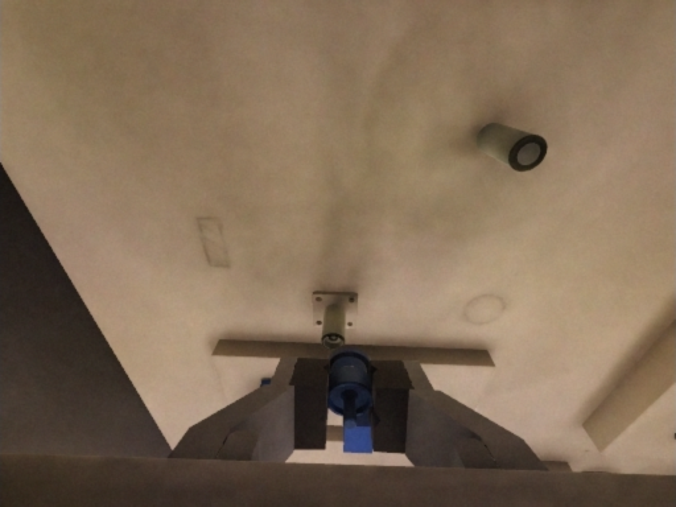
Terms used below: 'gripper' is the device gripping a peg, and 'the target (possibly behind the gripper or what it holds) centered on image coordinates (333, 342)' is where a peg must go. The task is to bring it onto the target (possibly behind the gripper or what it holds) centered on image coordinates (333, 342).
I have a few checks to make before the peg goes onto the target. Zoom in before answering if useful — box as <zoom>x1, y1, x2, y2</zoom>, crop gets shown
<zoom>270, 310, 420, 460</zoom>
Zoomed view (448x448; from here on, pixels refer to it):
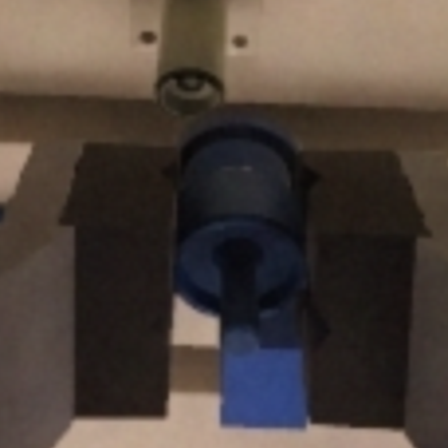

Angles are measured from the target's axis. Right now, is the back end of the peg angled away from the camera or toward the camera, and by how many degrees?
Toward the camera, 11 degrees

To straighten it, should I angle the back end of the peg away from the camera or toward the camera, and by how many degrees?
Away from the camera, 11 degrees

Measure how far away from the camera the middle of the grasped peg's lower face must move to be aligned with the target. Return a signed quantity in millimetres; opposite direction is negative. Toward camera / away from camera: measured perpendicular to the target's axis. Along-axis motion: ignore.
-1
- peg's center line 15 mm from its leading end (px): (238, 271)
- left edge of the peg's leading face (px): (169, 153)
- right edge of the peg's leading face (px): (302, 157)
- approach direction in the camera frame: [0.03, -0.53, 0.85]
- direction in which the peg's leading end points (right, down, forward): [0.02, -0.36, 0.93]
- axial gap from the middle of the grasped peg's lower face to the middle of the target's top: 7 mm
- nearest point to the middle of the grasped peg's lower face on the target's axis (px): (186, 145)
